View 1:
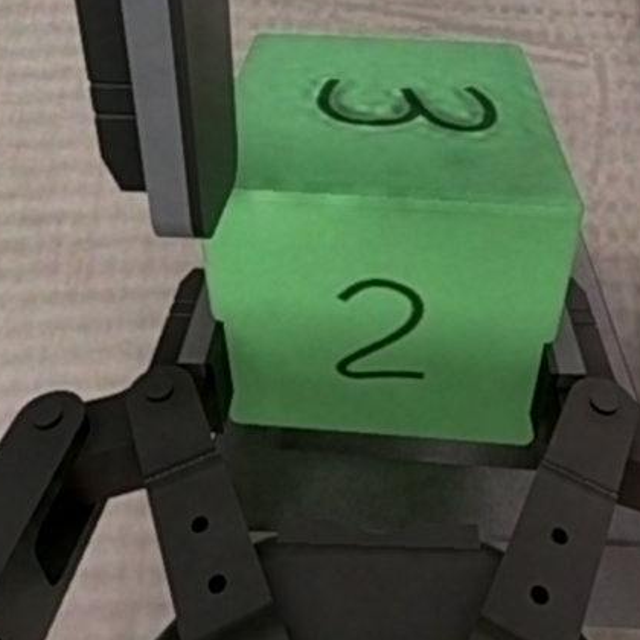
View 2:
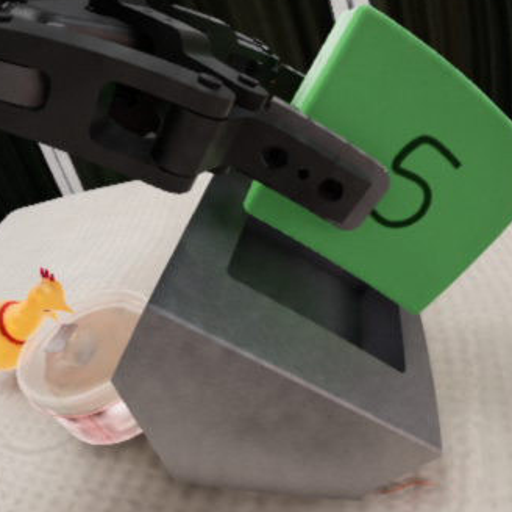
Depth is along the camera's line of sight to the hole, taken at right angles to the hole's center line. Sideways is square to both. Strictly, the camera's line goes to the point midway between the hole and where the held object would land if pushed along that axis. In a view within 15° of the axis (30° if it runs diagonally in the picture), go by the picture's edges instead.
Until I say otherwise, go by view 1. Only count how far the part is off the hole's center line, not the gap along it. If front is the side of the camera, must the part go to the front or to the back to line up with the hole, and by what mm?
To the back, 6.9 mm.
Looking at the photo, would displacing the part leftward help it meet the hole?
No
